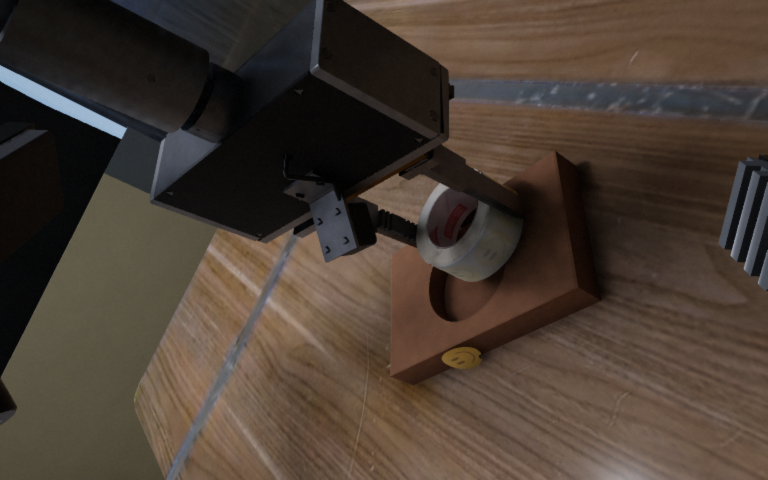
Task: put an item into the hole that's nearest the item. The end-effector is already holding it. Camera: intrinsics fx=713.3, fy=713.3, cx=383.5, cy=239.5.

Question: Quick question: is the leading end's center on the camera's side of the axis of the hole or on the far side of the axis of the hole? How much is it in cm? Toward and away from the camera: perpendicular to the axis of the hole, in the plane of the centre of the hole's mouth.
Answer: camera's side, 0.07 cm
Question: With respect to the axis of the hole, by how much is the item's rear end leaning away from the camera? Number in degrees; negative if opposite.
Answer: -1
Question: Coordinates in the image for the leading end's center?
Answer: (484,233)
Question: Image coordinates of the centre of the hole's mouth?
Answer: (466,270)
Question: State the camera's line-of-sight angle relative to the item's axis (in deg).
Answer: 50 degrees
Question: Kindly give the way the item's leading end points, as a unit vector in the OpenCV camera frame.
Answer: [0.75, 0.38, 0.54]
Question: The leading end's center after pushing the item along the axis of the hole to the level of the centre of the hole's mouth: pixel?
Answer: (486,235)
